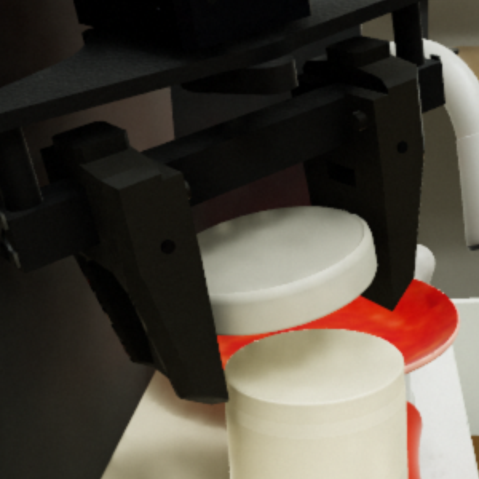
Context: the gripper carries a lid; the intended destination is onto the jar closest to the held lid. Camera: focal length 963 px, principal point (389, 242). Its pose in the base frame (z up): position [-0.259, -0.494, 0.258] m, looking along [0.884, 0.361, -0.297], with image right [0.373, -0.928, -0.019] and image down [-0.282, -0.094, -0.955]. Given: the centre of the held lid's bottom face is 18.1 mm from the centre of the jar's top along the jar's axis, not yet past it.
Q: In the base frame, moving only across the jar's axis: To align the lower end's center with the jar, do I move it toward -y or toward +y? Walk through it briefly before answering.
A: Move to the right ≈ 7.8 mm, along [0.48, -0.88, 0.00]
Move further from the camera ≈ -2.1 mm, along [0.88, 0.48, 0.00]
y: 7.8 × -0.88 + -2.1 × 0.48 = -7.9 mm
Answer: -y
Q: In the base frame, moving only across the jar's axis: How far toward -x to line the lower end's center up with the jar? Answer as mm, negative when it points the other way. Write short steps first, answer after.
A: Move to the right ≈ 7.8 mm, along [0.48, -0.88, 0.00]
Move further from the camera ≈ -2.1 mm, along [0.88, 0.48, 0.00]
x: 7.8 × 0.48 + -2.1 × 0.88 = 1.9 mm
Answer: -1.9
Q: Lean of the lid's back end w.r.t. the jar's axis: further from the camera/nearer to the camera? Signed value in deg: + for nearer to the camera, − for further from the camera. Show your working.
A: Lower end at (274, 283)
10 mm back along its center line: (264, 240)
If it were straight, that would be at (271, 238)
The difference has a component of 1.3 px nearer to the camera
At about 1.38 px/mm, that's 1.3 / 1.38 = 0.9 mm
Its back end leans asin(0.9 / 10) = 5° that way, so its lower end points further from the camera
Answer: 5
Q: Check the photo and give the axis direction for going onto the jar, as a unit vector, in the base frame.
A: [0.00, 0.00, -1.00]
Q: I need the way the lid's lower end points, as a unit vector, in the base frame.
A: [0.15, -0.08, -0.98]
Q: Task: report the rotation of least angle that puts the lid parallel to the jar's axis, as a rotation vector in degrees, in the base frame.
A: [5, 9, 0]
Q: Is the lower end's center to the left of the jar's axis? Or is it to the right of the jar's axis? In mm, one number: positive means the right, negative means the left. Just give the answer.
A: -7.8
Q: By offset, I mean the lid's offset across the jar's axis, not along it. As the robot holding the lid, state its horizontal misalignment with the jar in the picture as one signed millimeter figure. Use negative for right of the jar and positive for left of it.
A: +7.8 mm
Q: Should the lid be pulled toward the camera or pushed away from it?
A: pulled
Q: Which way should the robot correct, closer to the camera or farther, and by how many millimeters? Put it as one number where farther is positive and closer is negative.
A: -2.1 mm
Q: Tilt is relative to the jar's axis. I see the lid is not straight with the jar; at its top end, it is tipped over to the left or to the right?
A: It is tipped to the left.
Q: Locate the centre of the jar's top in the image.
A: (314, 362)
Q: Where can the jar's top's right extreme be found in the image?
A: (404, 356)
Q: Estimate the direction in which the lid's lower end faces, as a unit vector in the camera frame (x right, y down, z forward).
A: [0.16, 0.90, 0.40]
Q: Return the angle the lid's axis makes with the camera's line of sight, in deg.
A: 66°
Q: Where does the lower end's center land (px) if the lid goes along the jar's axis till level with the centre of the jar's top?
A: (278, 360)
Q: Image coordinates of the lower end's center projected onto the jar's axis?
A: (310, 284)
